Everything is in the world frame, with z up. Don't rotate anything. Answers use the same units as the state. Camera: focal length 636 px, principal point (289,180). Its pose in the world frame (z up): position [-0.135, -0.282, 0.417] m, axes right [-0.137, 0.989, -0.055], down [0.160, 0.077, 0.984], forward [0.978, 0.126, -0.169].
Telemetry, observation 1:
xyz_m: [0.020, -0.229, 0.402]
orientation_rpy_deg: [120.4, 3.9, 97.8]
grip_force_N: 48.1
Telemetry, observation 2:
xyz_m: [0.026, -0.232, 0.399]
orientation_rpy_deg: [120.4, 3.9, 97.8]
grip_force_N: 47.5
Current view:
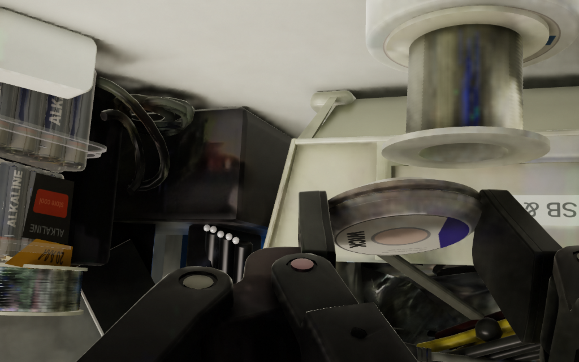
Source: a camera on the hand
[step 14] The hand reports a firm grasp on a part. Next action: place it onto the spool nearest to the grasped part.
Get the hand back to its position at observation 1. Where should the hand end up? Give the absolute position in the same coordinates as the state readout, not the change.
[0.020, -0.229, 0.402]
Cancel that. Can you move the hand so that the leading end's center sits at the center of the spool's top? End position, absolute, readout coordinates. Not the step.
[0.021, -0.216, 0.387]
